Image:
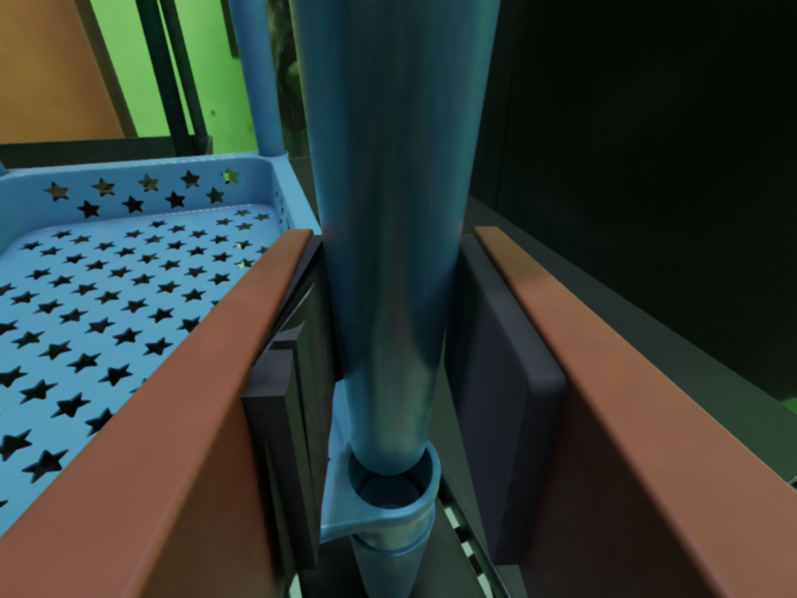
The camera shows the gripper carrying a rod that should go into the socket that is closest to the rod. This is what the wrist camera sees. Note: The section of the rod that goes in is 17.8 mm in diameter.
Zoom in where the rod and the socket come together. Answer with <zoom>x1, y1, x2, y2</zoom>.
<zoom>140, 170, 540, 570</zoom>
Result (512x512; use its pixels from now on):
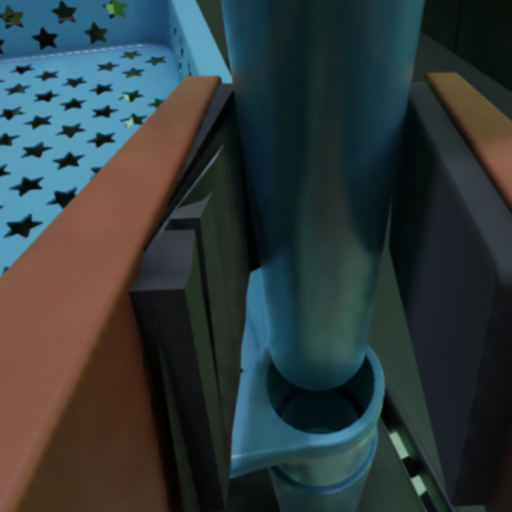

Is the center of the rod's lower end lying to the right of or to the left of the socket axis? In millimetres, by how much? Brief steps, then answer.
Bottom at (318, 346), socket at (320, 378)
Gap along the axis ≈ 2.7 mm
Pushed straight in, it lands at (318, 354)
Its miss has a component of 2.8 px to the left
Scale that way ≈ 5.43 px/mm
Offset = 2.8 / 5.43 = 0.5 mm
Answer: 0.5 mm left

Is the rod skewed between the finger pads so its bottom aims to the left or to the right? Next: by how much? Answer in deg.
1° left

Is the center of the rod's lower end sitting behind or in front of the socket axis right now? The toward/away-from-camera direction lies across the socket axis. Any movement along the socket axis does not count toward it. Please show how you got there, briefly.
Bottom at (318, 346), socket at (320, 378)
Gap along the axis ≈ 2.7 mm
Pushed straight in, it lands at (318, 354)
Its miss has a component of 23.3 px away from the viewer
Scale that way ≈ 4.98 px/mm
Offset = 23.3 / 4.98 = 4.7 mm
Answer: behind

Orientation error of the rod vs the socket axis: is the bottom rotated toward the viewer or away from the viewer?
away

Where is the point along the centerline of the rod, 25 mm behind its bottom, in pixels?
(319, 261)

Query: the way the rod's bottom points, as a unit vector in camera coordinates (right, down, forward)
[-0.02, 0.76, 0.65]

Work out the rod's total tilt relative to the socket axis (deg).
4
